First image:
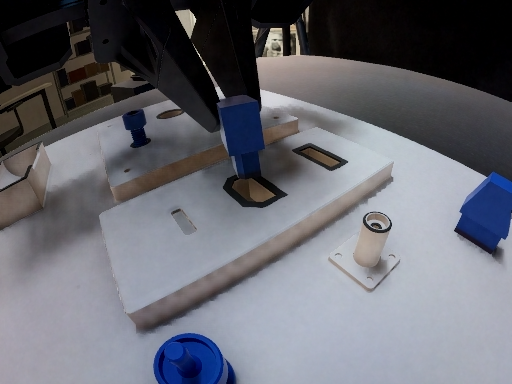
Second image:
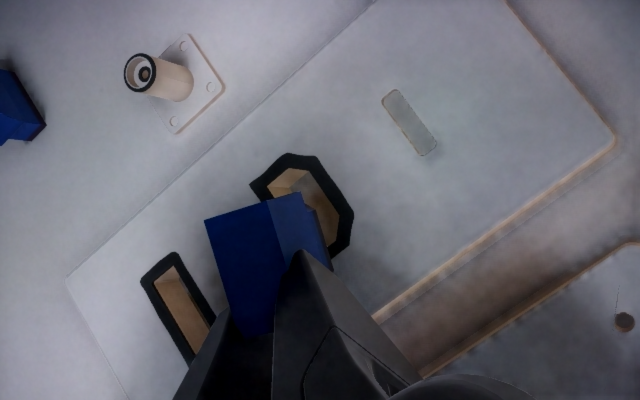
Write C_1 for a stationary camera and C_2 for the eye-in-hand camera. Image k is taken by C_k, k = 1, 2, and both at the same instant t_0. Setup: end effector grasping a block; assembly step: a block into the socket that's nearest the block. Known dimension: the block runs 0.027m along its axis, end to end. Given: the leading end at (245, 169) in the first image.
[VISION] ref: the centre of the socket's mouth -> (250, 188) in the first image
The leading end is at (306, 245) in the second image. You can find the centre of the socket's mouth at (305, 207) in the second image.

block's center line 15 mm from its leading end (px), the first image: (239, 131)
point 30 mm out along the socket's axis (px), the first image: (243, 108)
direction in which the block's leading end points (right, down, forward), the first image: [0.14, 0.86, 0.48]
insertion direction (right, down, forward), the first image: [0.07, 0.81, 0.59]
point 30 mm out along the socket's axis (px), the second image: (231, 207)
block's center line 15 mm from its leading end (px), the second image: (278, 258)
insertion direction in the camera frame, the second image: [0.39, 0.01, 0.92]
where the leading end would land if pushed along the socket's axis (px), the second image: (313, 244)
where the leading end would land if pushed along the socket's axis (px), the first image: (246, 177)
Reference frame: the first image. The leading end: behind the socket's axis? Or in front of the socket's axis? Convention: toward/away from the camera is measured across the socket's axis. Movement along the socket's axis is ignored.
behind
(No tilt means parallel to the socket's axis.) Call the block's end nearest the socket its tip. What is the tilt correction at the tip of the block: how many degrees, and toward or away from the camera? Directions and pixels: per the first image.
7° away from the camera
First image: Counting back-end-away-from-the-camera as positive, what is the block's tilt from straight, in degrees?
7 degrees
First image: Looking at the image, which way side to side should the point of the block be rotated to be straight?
Left
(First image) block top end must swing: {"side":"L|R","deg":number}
{"side":"R","deg":4}
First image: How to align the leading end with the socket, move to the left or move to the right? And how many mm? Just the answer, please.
1.1 mm right
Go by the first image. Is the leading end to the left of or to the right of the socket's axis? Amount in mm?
1.1 mm left
